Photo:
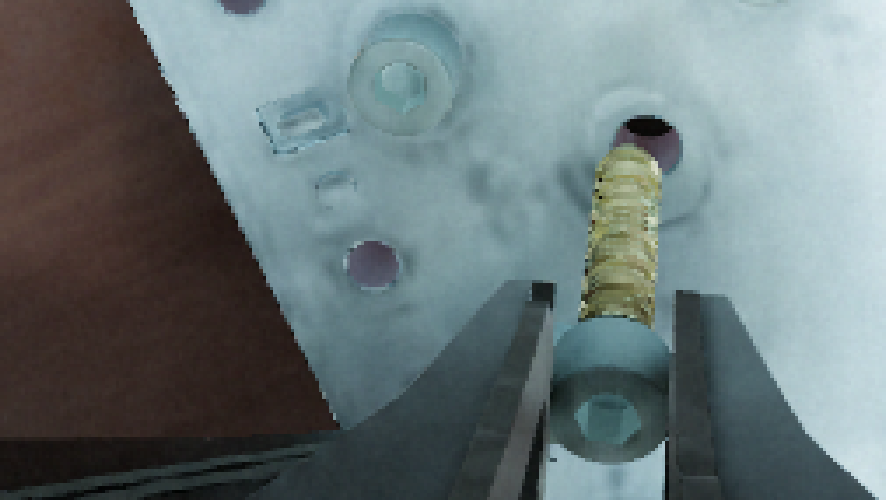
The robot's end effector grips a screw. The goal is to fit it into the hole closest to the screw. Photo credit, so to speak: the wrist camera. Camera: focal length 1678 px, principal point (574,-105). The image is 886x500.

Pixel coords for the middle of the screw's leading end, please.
(627,166)
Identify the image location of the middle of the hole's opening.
(646,148)
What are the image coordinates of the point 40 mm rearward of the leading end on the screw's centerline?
(608,395)
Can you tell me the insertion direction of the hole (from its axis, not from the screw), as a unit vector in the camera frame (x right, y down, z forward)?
[0.07, -0.27, 0.96]
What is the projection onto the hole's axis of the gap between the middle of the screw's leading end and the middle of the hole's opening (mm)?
2.4 mm
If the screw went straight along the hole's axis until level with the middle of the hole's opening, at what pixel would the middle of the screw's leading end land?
(628,158)
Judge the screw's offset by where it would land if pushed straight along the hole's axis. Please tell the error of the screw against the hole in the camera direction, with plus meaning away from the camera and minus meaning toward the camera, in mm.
+1.6 mm
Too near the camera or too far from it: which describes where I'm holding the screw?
Too far from it.
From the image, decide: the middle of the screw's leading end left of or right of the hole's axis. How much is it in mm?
left, 2.1 mm
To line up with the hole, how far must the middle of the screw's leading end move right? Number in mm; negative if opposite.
+2.1
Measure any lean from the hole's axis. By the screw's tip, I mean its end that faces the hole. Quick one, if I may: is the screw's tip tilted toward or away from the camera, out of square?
Toward
